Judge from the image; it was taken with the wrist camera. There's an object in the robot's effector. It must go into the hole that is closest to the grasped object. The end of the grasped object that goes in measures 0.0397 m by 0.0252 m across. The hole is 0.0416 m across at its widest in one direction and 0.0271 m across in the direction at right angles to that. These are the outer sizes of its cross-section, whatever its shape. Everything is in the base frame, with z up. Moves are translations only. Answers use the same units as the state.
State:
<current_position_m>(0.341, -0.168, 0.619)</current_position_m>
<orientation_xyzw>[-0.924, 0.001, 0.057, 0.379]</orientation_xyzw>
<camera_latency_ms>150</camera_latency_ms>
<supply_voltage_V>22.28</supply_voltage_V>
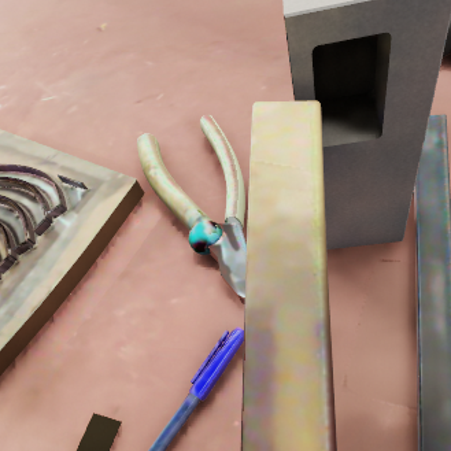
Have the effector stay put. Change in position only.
(0.000, 0.000, 0.000)
